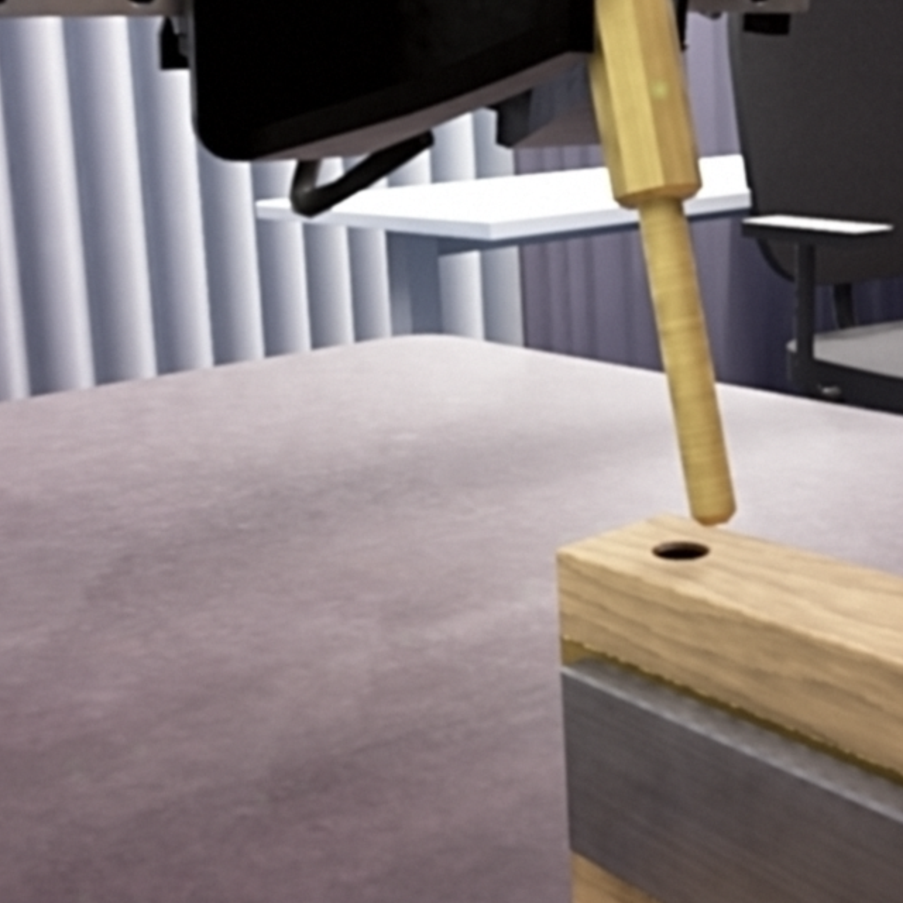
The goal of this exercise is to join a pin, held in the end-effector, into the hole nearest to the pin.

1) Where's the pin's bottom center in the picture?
(715, 524)
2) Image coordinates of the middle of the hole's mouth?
(680, 550)
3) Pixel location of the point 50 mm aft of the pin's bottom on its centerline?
(649, 142)
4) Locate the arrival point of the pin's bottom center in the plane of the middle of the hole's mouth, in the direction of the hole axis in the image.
(717, 569)
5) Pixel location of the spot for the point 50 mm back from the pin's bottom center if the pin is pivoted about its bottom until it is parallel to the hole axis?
(702, 128)
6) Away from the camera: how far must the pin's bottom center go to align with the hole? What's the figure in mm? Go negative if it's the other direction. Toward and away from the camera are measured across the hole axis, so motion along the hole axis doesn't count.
7.2
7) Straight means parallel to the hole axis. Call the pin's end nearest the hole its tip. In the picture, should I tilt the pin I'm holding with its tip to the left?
Yes
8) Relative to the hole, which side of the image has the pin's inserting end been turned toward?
Right
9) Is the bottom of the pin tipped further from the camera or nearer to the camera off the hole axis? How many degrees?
nearer, 14 deg
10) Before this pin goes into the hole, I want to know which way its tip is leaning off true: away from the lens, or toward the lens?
Toward the lens
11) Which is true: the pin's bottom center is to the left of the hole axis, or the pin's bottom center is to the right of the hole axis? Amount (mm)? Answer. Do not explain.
right, 4.6 mm
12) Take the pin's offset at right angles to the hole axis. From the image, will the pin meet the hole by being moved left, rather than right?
Yes
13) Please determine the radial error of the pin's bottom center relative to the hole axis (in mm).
8.6 mm
